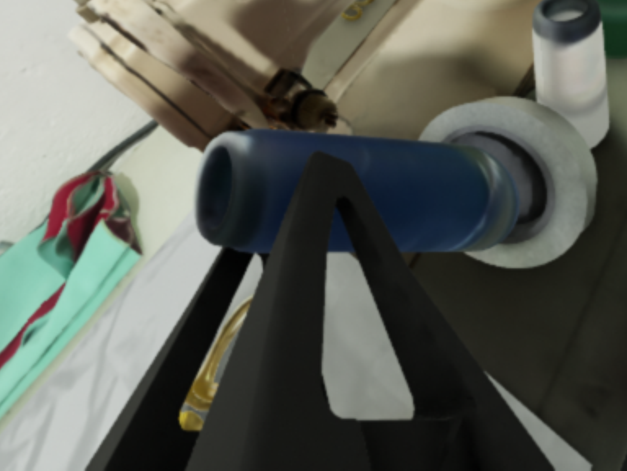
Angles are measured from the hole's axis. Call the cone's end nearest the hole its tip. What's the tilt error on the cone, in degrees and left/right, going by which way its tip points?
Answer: 10° right

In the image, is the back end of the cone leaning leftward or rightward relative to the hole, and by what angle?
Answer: Leftward, 10°

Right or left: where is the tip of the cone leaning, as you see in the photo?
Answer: right

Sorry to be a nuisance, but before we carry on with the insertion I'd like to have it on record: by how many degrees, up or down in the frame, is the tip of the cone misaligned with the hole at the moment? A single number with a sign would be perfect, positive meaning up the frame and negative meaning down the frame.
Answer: -14°

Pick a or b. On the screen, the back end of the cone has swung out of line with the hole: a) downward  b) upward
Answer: b

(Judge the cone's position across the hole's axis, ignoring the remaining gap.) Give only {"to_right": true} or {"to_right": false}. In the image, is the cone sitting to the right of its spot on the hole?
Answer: {"to_right": false}

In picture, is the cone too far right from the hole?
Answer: No

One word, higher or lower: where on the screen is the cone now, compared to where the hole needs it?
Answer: lower
